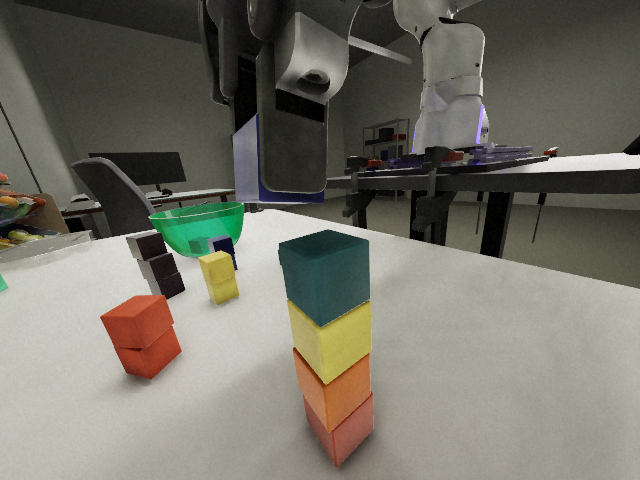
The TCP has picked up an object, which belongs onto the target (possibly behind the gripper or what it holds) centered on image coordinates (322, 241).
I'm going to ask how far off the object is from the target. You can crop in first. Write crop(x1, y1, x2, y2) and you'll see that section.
crop(160, 80, 460, 380)
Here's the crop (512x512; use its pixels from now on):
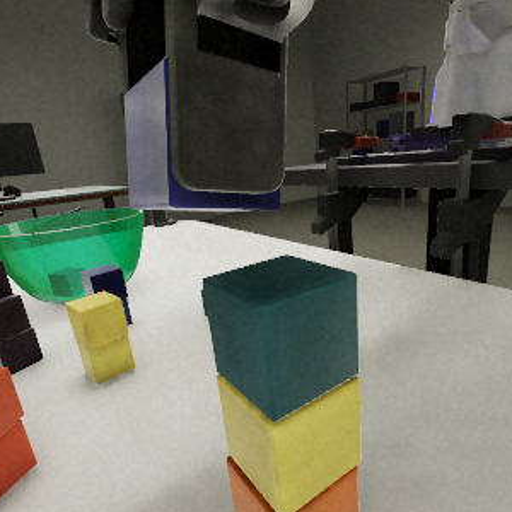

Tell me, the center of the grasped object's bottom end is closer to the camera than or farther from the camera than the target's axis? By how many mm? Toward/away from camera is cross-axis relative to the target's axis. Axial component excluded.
farther, 7.6 mm

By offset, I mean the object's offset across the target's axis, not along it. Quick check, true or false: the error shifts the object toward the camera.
False

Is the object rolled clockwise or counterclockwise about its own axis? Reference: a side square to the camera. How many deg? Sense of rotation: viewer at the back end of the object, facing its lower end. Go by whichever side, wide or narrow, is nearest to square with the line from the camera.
counterclockwise, 26°

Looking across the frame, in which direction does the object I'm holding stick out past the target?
To the left.

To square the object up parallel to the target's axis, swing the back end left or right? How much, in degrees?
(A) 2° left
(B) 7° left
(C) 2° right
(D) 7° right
B

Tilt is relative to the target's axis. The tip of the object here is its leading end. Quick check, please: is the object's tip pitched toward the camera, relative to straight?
Yes

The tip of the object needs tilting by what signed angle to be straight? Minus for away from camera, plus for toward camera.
-9°

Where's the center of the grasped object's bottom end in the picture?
(202, 209)

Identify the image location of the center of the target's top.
(276, 274)

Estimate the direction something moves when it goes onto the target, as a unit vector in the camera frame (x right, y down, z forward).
[0.09, 0.95, 0.31]

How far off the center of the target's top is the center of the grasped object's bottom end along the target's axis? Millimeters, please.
15.1 mm

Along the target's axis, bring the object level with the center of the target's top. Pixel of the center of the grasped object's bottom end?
(212, 272)
